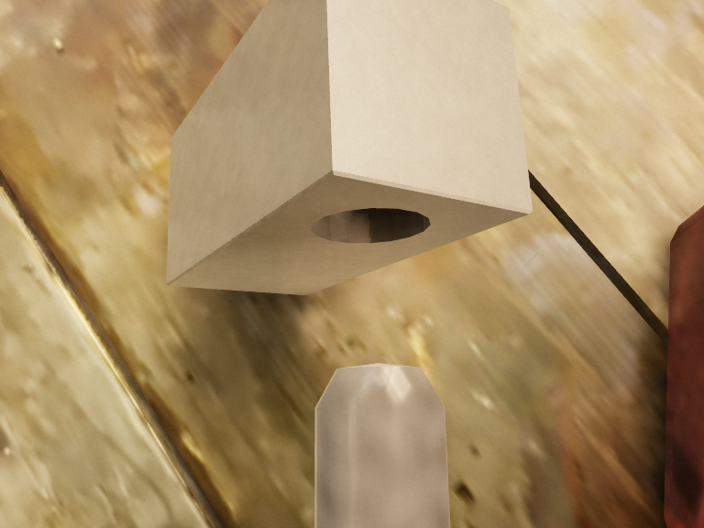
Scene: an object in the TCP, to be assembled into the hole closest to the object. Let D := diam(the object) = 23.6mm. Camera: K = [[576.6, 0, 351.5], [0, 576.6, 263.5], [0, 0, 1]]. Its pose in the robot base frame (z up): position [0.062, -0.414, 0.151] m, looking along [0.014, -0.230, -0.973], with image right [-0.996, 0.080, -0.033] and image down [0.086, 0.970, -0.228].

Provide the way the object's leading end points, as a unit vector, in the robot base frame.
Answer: [-0.07, -1.00, 0.00]

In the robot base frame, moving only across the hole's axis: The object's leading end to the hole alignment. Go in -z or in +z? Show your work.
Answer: Move right ≈ -0.3 mm, along [-1.00, 0.04, 0.01]
Move away from the camera ≈ 6.4 mm, along [-0.01, 0.00, -1.00]
z: -0.3 × 0.01 + 6.4 × -1.0 = -6.4 mm
Final answer: -z

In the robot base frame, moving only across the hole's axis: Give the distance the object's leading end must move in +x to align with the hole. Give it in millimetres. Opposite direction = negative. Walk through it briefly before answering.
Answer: Move right ≈ -0.3 mm, along [-1.00, 0.04, 0.01]
Move away from the camera ≈ 6.4 mm, along [-0.01, 0.00, -1.00]
x: -0.3 × -1.0 + 6.4 × -0.01 = 0.2 mm
Final answer: 0.2

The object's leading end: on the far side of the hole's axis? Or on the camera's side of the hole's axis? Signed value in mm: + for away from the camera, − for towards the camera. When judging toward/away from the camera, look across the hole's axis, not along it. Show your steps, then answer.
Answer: Leading end at (378, 363), hole at (370, 227)
Gap along the axis ≈ 28.6 mm
Pushed straight in, it lands at (371, 218)
Its miss has a component of 9.3 px towards the camera
Scale that way ≈ 1.45 px/mm
Offset = 9.3 / 1.45 = 6.4 mm
Final answer: -6.4

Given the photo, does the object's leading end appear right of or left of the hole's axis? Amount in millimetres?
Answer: 0.3 mm right

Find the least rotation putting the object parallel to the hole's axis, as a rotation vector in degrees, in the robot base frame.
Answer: [0, 0, 1]
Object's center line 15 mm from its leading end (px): (380, 446)
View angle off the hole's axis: 73°
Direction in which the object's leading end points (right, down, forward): [-0.01, -0.97, 0.22]
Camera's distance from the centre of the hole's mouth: 12.2 cm
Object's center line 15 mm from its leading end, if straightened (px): (382, 446)
